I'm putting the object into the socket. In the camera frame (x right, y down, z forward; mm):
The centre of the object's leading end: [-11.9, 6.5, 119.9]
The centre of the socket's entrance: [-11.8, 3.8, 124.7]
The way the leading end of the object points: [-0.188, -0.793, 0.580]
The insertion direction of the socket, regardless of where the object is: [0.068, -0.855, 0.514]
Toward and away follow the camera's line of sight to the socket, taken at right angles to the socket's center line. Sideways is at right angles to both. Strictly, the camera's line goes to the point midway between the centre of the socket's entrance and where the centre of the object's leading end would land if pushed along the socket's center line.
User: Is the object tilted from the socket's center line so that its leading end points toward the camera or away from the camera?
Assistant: away
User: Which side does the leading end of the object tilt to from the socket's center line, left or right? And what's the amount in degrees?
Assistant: 14° left
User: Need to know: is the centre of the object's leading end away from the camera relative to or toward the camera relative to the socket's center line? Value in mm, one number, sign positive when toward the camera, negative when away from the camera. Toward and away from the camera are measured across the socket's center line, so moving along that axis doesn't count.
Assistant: 2.6
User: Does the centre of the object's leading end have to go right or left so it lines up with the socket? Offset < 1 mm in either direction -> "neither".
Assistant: neither
